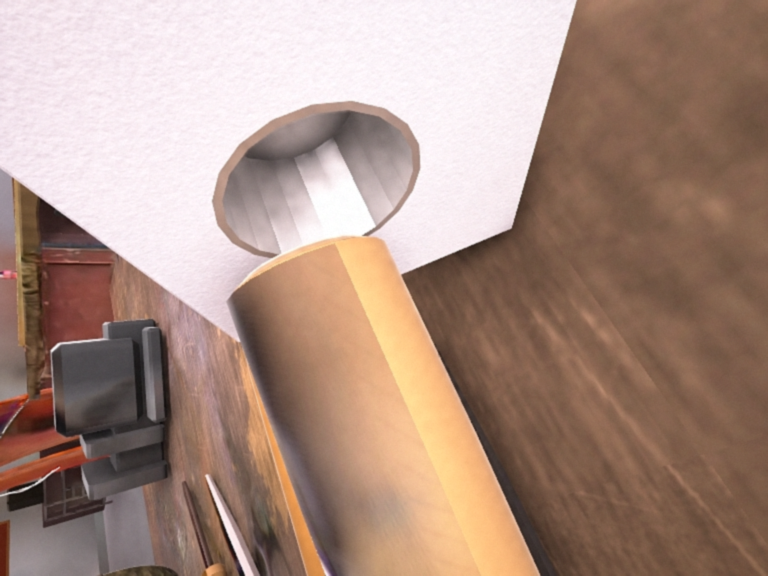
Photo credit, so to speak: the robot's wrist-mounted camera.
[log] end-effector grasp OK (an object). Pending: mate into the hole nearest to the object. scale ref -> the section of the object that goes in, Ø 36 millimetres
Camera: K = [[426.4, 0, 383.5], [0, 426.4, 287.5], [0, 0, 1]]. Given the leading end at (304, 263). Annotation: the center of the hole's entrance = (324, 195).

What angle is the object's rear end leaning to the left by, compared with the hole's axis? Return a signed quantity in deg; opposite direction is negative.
-1
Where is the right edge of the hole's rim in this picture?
(413, 162)
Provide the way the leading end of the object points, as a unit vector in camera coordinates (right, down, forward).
[-0.40, -0.91, 0.13]
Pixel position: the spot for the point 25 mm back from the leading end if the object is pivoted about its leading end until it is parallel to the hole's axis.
(343, 370)
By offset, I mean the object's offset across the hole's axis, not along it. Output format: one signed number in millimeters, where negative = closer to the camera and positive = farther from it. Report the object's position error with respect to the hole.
5.6
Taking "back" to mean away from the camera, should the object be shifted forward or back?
forward
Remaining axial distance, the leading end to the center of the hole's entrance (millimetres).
10.5 mm
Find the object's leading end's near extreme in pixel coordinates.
(292, 244)
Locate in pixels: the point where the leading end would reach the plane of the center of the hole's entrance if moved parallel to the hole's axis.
(290, 225)
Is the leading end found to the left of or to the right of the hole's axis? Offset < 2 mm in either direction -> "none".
left
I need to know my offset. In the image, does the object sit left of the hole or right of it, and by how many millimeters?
Left of it, 9.3 mm
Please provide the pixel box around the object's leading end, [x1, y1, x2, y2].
[233, 229, 369, 293]
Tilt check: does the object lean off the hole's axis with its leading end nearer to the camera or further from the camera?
nearer
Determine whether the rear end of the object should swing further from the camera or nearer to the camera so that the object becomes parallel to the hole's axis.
nearer
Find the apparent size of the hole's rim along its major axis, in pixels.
198 px
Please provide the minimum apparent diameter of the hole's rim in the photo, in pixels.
133 px
